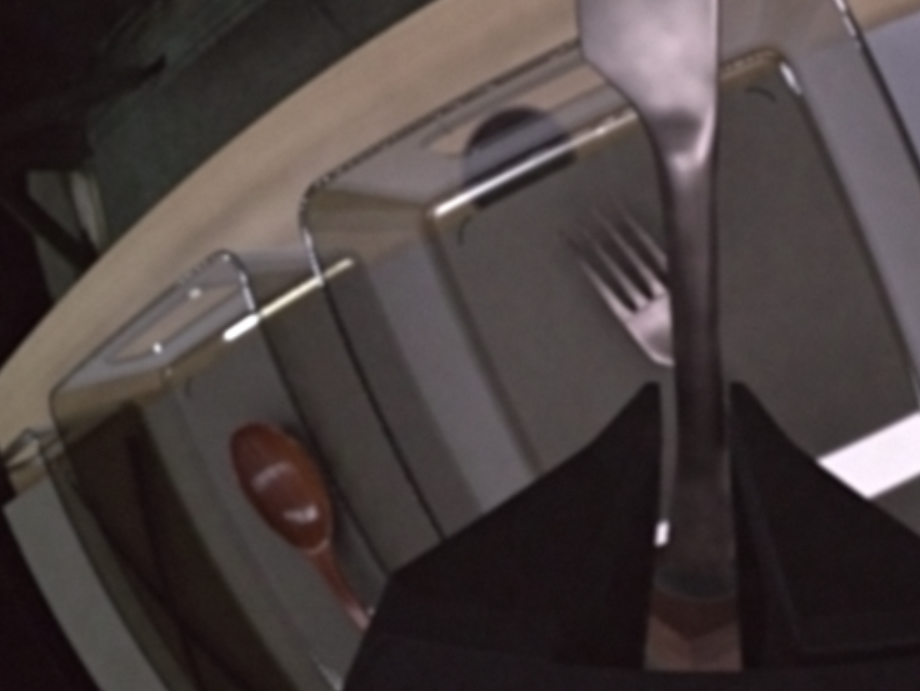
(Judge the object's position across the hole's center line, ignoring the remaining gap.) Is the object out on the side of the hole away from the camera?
Yes
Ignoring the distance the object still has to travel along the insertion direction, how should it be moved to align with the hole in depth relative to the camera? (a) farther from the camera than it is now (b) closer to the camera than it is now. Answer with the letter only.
b
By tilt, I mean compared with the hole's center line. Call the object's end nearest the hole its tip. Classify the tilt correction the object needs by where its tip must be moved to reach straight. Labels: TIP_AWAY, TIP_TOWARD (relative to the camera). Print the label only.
TIP_AWAY
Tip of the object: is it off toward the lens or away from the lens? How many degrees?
Toward the lens, 5°
